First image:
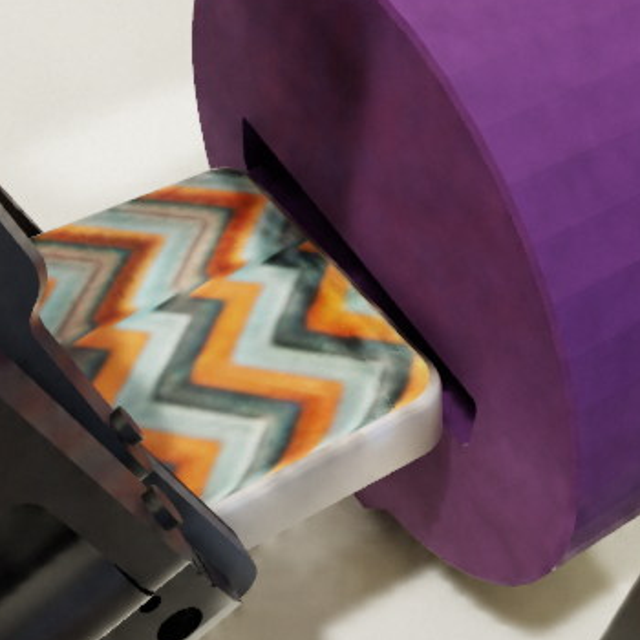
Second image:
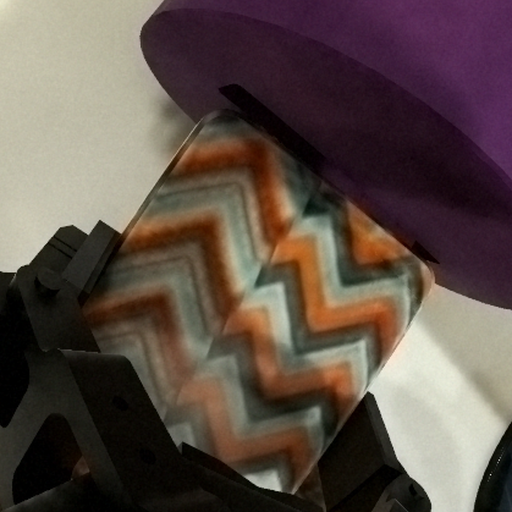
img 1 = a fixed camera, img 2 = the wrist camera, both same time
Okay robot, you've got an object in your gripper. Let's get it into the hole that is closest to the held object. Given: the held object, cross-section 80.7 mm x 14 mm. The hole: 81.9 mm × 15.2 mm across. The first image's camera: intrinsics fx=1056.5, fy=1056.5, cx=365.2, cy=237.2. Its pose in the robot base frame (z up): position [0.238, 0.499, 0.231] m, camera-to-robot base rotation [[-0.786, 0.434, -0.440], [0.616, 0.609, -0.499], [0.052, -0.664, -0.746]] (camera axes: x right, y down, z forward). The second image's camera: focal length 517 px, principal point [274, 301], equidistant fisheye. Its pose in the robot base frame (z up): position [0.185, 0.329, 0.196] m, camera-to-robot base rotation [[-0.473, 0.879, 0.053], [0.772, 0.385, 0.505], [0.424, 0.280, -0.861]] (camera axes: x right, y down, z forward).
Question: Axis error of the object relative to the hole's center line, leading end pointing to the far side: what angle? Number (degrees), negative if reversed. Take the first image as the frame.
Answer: -1
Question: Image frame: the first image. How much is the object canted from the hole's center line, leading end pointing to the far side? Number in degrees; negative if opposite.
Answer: -1
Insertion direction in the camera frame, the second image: [0.55, -0.84, 0.00]
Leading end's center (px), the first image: [335, 282]
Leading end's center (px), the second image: [334, 190]
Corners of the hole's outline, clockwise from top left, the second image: [215, 89], [236, 82], [442, 265], [410, 255]
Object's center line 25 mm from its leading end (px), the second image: [283, 266]
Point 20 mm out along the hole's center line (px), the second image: [300, 243]
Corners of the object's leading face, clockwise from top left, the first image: [243, 161], [449, 374], [449, 431], [251, 214]
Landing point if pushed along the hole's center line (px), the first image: [346, 277]
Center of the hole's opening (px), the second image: [340, 182]
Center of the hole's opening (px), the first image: [345, 269]
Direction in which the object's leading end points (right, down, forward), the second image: [0.56, -0.83, 0.00]
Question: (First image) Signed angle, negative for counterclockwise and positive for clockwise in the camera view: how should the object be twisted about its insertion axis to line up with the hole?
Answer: 11°
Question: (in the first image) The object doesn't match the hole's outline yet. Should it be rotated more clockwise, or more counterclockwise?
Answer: It should be rotated more clockwise.
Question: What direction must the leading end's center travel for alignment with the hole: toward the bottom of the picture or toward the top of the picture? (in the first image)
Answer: Up
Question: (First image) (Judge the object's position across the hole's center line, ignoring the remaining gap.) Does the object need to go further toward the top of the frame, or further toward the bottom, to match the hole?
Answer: Further toward the top
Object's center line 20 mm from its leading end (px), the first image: [241, 324]
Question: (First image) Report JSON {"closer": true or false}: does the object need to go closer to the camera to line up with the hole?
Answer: {"closer": true}
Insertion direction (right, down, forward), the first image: [0.84, -0.37, 0.39]
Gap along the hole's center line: 2.5 mm
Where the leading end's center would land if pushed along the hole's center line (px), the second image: [339, 183]
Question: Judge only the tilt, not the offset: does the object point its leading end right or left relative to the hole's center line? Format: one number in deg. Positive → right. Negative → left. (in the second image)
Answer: +1
